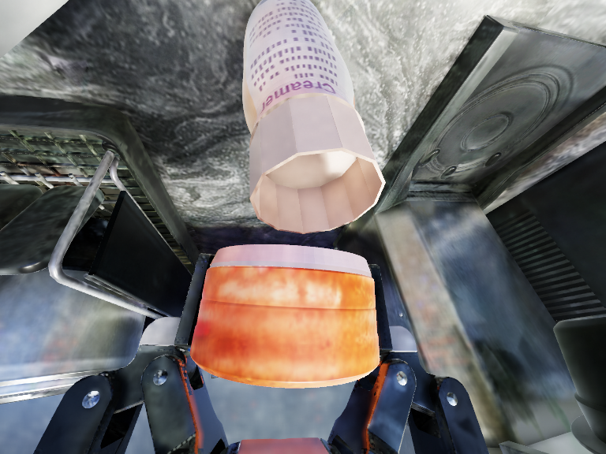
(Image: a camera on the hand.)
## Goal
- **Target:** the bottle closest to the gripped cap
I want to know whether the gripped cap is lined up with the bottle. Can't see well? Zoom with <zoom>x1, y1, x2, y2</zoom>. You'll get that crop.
<zoom>100, 120, 400, 420</zoom>
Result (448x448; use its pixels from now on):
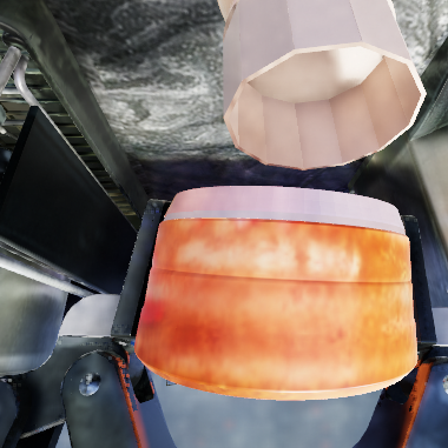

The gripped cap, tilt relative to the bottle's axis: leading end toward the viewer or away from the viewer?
toward

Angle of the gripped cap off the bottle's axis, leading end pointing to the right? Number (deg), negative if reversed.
11

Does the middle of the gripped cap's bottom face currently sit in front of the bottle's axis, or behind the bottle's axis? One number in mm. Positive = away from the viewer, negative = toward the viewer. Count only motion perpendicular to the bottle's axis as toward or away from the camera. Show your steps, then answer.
Leading end at (287, 208), bottle at (325, 121)
Gap along the axis ≈ 25.8 mm
Pushed straight on, it lands at (279, 139)
Its miss has a component of 11.2 px away from the viewer
Scale that way ≈ 1.69 px/mm
Offset = 11.2 / 1.69 = 6.6 mm
Answer: 6.6
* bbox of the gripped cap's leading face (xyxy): [173, 185, 399, 221]
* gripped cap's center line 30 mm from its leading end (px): (280, 315)
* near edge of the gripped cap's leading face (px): (264, 185)
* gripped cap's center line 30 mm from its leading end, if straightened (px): (298, 315)
